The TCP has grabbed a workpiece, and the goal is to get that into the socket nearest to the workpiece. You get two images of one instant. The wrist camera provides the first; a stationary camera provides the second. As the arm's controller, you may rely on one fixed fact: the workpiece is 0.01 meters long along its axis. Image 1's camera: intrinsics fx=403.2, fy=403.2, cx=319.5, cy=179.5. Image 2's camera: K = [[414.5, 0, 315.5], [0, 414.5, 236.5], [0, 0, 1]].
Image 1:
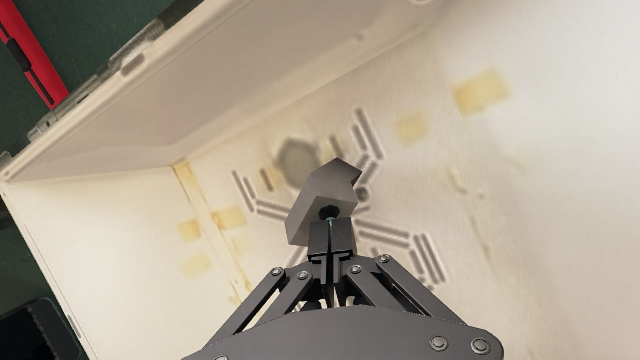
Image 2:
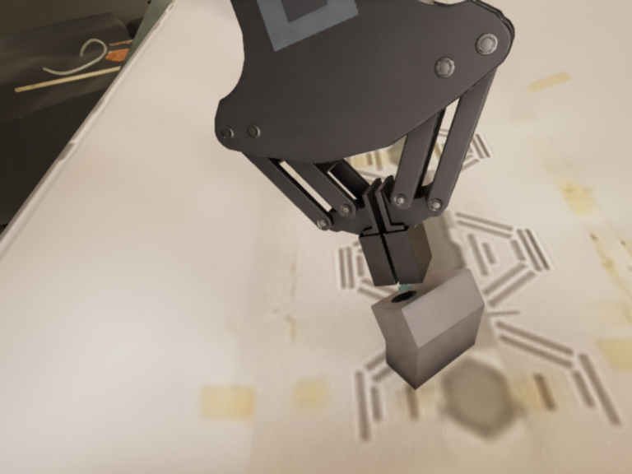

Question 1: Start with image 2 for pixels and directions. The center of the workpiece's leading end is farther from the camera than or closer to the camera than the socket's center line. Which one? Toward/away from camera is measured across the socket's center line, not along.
farther
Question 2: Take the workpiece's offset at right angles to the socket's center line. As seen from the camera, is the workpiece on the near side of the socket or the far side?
far
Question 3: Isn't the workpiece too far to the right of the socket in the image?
Yes
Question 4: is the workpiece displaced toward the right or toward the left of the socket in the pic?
toward the right
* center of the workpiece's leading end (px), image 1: (330,219)
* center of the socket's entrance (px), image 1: (328,213)
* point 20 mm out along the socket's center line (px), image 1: (340,251)
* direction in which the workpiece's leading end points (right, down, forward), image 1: [-0.10, -0.74, 0.67]
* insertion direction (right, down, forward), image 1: [-0.20, -0.66, 0.73]
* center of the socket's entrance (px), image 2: (403,296)
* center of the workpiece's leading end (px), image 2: (405,290)
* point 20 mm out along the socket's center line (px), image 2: (380,242)
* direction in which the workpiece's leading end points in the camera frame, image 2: [0.27, 0.96, 0.05]
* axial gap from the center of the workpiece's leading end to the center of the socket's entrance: 1.0 mm
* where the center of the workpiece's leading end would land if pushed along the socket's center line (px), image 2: (406,293)
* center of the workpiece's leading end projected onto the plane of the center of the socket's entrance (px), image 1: (329,218)
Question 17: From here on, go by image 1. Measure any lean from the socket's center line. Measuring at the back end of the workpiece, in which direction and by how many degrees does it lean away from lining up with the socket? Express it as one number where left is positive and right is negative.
+7°
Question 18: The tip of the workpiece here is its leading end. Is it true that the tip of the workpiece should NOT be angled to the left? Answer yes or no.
no
